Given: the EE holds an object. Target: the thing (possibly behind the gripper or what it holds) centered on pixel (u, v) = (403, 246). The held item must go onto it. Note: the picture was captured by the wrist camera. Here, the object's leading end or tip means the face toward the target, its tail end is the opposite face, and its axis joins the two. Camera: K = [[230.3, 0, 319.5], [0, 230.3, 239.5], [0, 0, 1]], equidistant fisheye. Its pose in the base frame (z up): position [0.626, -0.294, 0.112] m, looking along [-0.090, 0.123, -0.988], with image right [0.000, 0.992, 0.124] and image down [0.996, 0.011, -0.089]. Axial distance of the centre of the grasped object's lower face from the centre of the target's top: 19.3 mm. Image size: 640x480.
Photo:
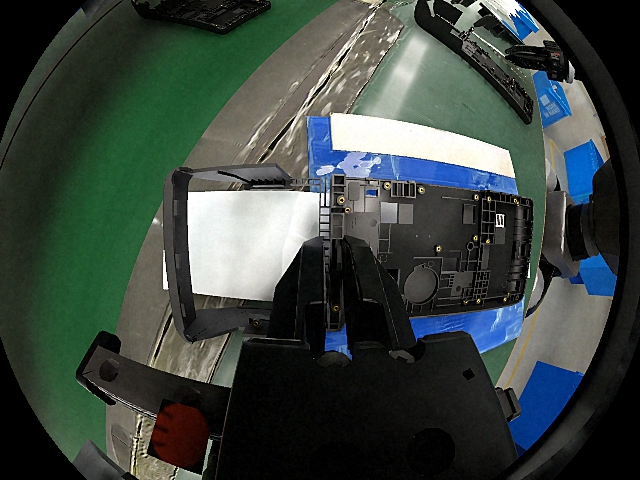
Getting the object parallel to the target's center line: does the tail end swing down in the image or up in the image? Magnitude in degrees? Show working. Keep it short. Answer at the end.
Leading end at (409, 249)
30 mm back along its center line: (433, 259)
If it were straight, that would be at (440, 245)
The difference has a component of 12.3 px down in the image
At about 2.21 px/mm, that's 12.3 / 2.21 = 5.6 mm
Its tail end leans asin(5.6 / 30) = 11° that way, so its leading end points up in the image
Answer: up, 11 degrees

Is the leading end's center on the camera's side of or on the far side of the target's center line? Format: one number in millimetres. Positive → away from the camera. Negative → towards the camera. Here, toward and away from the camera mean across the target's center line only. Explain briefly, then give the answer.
Leading end at (409, 249), target at (403, 246)
Gap along the axis ≈ 19.3 mm
Pushed straight on, it lands at (395, 250)
Its miss has a component of 8.6 px towards the camera
Scale that way ≈ 1.34 px/mm
Offset = 8.6 / 1.34 = 6.4 mm
Answer: -6.4

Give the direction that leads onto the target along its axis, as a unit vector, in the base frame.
[0.00, 0.00, -1.00]

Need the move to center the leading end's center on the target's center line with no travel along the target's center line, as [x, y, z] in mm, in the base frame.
[-2.8, 6.2, 0.0]

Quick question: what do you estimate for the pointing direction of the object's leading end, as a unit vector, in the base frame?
[-0.20, 0.12, -0.97]

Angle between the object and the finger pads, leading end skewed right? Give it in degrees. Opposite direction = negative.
1

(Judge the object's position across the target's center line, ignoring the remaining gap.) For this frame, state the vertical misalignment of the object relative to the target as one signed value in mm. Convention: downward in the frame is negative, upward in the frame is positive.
-2.1 mm

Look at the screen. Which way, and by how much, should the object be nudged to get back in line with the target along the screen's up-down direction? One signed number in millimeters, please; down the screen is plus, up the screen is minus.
-2.1 mm

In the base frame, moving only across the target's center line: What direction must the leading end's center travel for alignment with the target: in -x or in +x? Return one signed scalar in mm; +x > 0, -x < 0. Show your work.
Move down in the image ≈ -2.1 mm, along [0.99, 0.10, 0.00]
Move away from the camera ≈ 6.4 mm, along [-0.10, 0.99, 0.00]
x: -2.1 × 0.99 + 6.4 × -0.1 = -2.7 mm
Answer: -2.7

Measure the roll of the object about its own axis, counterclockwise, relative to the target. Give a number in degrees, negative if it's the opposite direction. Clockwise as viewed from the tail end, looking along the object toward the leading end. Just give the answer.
0

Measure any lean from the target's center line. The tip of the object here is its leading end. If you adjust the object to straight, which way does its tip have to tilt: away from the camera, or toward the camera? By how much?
Toward the camera, 8 degrees

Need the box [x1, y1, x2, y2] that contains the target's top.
[163, 192, 530, 296]

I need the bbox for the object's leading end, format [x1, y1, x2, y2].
[238, 179, 523, 308]

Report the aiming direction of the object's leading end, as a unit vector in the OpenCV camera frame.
[0.00, -0.11, 0.99]
